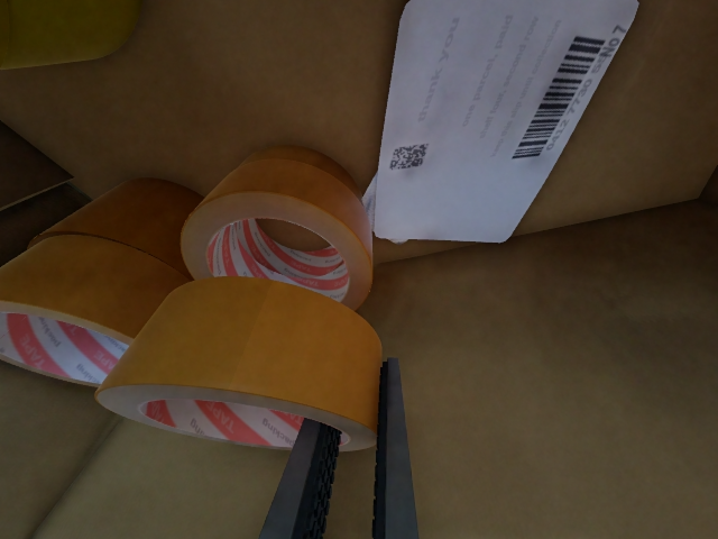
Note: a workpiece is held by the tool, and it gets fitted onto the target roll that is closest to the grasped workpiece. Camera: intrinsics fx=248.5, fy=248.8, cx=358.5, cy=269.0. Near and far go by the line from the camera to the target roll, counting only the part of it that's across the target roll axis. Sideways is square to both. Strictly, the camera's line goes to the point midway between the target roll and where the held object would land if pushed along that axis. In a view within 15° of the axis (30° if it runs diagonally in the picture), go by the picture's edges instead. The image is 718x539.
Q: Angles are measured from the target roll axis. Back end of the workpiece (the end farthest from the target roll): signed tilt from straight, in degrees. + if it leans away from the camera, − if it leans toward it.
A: 4°
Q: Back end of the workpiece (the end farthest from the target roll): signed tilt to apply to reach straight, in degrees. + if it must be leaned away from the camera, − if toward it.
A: -4°
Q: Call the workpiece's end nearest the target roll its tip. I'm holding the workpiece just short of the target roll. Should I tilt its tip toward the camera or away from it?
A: Away from the camera.
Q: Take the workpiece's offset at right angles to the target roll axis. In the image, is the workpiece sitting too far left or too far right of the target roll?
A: Right
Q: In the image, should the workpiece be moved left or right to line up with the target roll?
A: Left
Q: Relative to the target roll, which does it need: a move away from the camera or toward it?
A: toward
